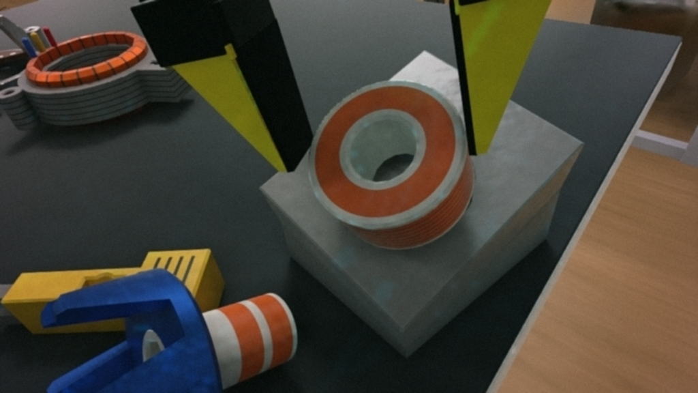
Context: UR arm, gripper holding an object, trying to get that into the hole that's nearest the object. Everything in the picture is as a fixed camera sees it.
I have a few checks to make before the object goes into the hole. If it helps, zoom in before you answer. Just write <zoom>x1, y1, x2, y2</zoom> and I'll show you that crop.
<zoom>260, 60, 530, 330</zoom>
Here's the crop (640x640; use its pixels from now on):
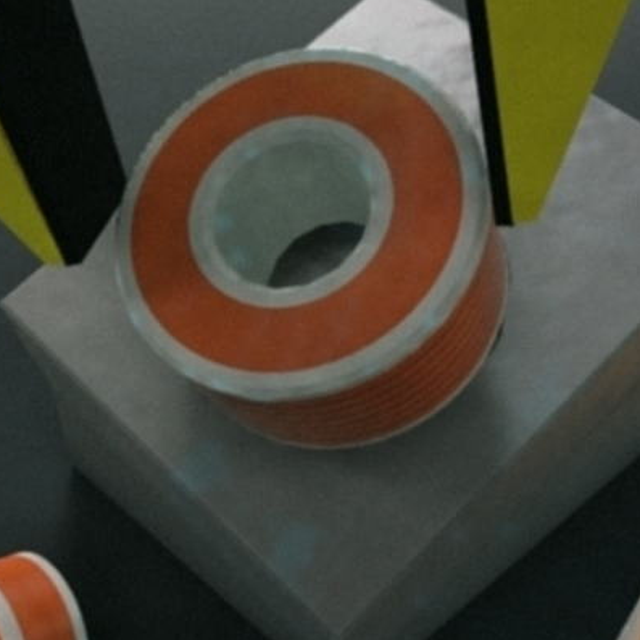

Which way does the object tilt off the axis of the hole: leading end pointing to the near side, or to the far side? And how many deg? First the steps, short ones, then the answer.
Leading end at (336, 288)
20 mm back along its center line: (295, 222)
If it were straight, that would be at (329, 200)
The difference has a component of 15.7 px to the near side
At about 7.09 px/mm, that's 15.7 / 7.09 = 2.2 mm
Its rear end leans asin(2.2 / 20) = 6° that way, so its leading end points to the far side
=> far side, 6°

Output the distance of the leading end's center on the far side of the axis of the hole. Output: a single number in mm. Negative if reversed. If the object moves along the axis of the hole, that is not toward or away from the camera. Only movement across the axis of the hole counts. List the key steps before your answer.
Leading end at (336, 288), hole at (339, 277)
Gap along the axis ≈ 8.9 mm
Pushed straight in, it lands at (339, 320)
Its miss has a component of 43.2 px to the near side
Scale that way ≈ 6.09 px/mm
Offset = 43.2 / 6.09 = 7.1 mm
=> -7.1
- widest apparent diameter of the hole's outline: 336 px
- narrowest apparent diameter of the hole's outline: 285 px
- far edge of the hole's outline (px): (327, 146)
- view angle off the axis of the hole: 31°
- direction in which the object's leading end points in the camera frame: [0.35, 0.36, 0.87]
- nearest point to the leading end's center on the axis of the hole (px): (336, 243)
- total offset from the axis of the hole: 7.1 mm
